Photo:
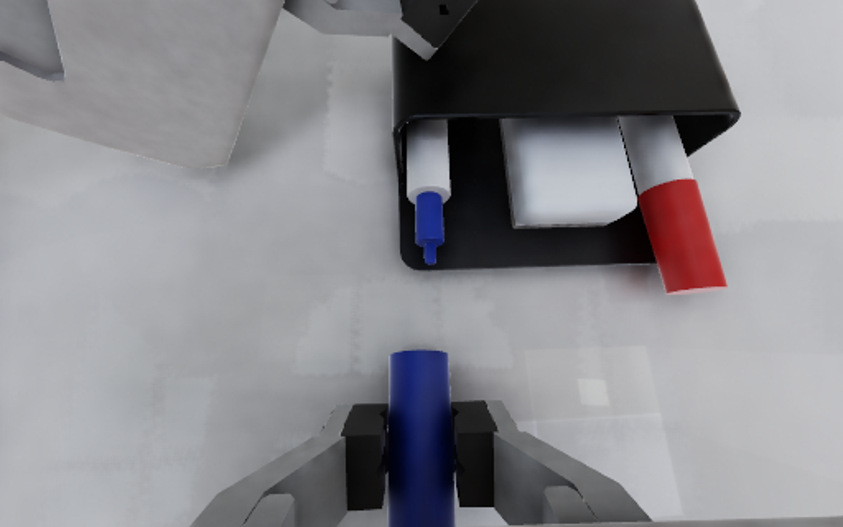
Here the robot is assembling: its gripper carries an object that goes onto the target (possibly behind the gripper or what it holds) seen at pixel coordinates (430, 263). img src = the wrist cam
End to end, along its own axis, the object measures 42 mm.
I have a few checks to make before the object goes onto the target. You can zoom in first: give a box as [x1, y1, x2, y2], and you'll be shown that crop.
[230, 177, 580, 527]
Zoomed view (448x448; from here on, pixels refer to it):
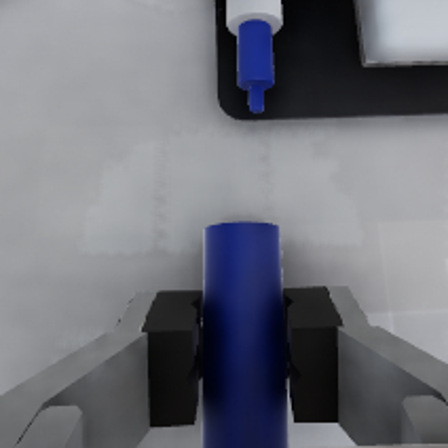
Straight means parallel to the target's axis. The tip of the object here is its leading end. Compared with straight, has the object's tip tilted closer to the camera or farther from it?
Farther from the camera.
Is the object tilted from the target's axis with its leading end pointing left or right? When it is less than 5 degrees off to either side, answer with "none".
none
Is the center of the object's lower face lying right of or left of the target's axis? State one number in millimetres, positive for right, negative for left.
-5.0
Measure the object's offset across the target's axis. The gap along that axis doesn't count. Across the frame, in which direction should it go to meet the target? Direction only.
right
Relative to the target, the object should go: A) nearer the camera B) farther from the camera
B
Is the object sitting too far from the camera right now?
No
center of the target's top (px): [256, 111]
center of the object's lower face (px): [242, 229]
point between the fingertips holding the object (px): [243, 315]
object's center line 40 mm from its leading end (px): [245, 440]
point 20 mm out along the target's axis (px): [259, 179]
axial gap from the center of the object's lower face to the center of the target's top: 32.8 mm
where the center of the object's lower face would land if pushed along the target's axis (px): [238, 103]
